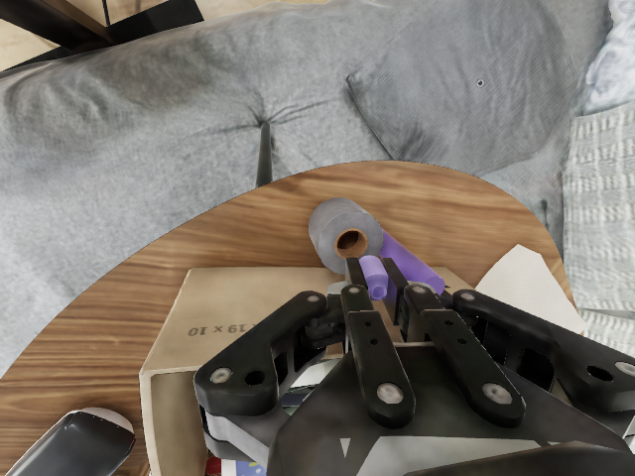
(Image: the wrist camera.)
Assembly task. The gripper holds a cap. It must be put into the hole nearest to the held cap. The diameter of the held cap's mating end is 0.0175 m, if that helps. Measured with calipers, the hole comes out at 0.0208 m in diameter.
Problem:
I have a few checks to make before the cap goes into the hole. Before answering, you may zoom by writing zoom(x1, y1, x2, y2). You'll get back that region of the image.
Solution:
zoom(310, 220, 410, 320)
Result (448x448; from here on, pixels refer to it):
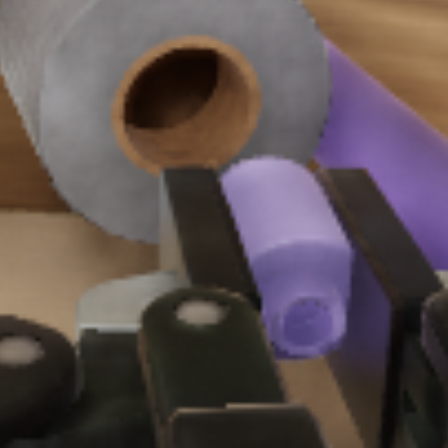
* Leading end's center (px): (263, 206)
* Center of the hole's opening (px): (187, 109)
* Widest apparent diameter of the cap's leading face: 121 px
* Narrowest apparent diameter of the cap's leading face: 100 px
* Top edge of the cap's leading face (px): (268, 154)
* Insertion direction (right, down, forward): [-0.18, -0.36, 0.92]
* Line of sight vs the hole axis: 29°
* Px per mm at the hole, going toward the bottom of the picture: 5.9
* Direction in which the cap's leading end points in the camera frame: [-0.02, -0.44, 0.90]
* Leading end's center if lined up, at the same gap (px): (262, 207)
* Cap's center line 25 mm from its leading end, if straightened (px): (339, 305)
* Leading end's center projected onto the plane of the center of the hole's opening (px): (188, 108)
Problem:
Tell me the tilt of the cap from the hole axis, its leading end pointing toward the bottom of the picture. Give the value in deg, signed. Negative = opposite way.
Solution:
-5
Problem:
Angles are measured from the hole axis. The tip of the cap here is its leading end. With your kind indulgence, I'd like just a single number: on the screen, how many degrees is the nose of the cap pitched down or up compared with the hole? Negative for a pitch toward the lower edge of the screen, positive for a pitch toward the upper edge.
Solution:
+5°
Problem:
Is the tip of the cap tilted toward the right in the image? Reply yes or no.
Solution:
yes
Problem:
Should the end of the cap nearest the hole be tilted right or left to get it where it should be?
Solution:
left
